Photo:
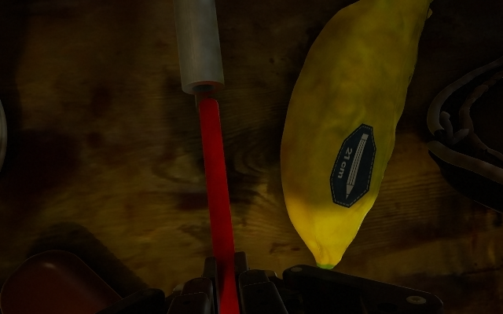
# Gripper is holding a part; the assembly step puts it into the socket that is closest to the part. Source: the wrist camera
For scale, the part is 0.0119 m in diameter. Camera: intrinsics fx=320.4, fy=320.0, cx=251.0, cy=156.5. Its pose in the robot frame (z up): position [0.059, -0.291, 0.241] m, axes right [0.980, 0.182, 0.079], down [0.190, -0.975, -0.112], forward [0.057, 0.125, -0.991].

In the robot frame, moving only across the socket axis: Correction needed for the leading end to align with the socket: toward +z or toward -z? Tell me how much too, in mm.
+z, 13 mm
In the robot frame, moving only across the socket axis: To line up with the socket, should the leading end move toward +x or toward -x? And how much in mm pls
-x, 1 mm
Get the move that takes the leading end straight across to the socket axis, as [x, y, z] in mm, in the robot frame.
[-1.3, -0.4, 13.2]
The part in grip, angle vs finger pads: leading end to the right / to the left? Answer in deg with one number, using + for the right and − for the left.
0
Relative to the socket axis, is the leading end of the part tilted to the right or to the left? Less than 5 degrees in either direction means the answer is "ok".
ok
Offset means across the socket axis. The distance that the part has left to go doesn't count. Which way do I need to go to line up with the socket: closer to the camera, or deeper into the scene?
Closer to the camera.
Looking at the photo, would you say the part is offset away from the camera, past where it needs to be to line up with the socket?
Yes
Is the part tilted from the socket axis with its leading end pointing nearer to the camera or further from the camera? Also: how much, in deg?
further, 10 degrees
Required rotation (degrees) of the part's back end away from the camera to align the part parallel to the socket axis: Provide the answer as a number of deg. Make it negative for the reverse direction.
10
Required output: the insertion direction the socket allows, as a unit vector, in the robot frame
[-0.30, 0.95, 0.00]
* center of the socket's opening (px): (203, 88)
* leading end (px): (208, 100)
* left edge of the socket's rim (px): (191, 89)
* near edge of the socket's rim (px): (203, 84)
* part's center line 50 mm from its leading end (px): (216, 177)
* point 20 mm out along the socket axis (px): (207, 121)
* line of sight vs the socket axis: 71 degrees
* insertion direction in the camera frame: [-0.12, -0.99, 0.10]
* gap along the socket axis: 4 mm
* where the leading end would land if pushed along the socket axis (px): (207, 94)
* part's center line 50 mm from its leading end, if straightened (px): (216, 179)
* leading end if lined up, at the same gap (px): (204, 94)
